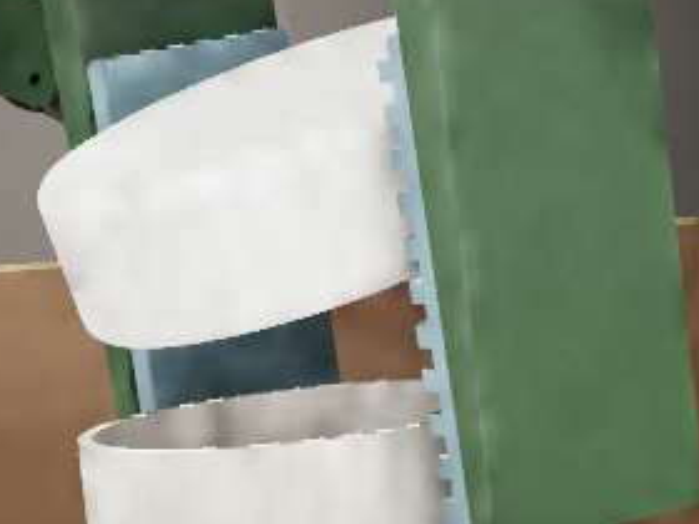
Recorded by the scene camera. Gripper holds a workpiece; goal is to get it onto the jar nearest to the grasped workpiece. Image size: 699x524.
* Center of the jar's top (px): (300,413)
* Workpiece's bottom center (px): (335,245)
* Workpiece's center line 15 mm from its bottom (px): (282,101)
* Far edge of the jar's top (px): (299,387)
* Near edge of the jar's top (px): (302,442)
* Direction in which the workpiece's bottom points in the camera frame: [0.34, 0.92, 0.20]
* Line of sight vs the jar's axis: 83°
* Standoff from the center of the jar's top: 15.2 mm
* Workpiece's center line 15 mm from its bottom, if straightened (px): (317,90)
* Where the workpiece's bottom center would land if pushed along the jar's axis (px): (353,402)

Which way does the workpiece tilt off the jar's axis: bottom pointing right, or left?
Right

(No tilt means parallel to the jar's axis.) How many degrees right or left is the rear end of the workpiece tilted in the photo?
13° left.

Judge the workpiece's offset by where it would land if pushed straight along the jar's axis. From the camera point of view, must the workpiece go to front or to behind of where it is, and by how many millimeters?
To front, 4.2 mm

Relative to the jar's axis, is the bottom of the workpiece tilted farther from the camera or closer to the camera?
Farther

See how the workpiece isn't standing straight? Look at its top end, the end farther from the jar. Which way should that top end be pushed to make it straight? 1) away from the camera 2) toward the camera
1
